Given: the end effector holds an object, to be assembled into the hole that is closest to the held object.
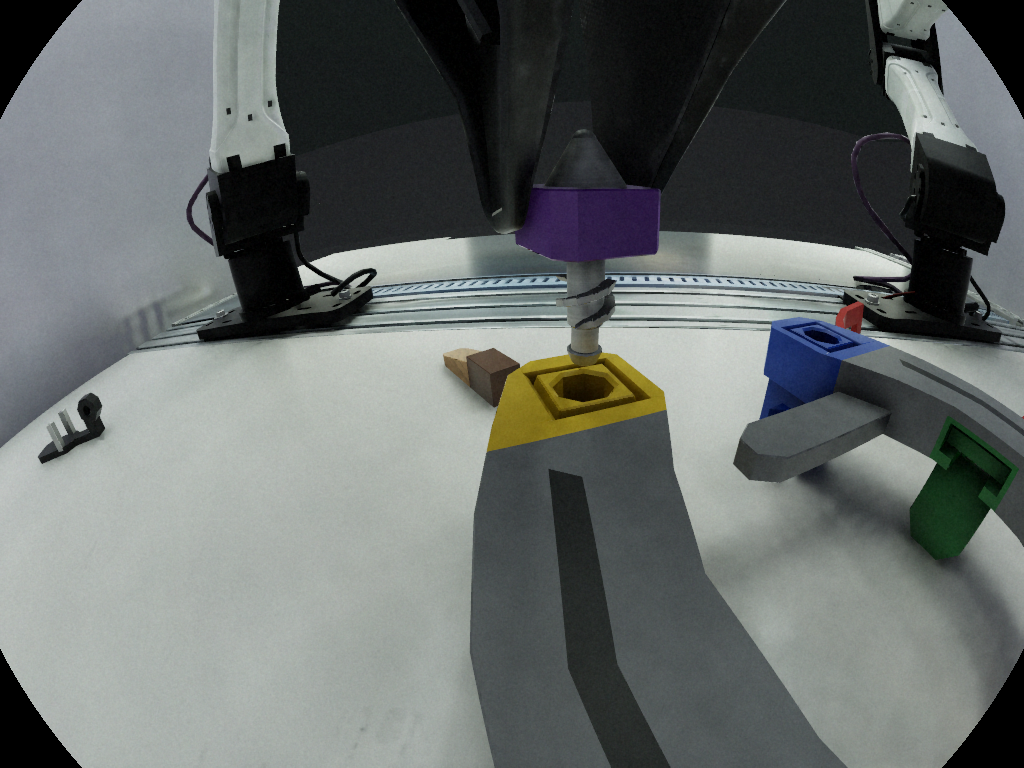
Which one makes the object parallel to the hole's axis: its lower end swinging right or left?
right
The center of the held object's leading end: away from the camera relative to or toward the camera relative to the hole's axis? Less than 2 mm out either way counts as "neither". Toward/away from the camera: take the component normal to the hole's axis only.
neither
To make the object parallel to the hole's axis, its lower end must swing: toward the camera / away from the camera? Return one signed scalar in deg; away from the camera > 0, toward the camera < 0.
-3
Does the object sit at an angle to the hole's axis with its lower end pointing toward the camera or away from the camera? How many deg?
away, 3°
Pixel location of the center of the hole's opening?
x=583, y=384
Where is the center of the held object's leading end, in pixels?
x=584, y=360
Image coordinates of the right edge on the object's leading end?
x=599, y=361
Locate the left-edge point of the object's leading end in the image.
x=568, y=360
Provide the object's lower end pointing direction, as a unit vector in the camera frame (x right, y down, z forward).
[0.06, 0.85, 0.52]
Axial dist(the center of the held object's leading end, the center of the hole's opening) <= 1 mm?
no
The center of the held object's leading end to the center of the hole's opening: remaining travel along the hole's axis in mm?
5 mm
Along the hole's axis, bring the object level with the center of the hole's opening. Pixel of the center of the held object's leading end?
x=584, y=383
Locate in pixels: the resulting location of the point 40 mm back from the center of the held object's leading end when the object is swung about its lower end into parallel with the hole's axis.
x=576, y=153
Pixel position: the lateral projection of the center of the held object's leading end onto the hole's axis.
x=583, y=361
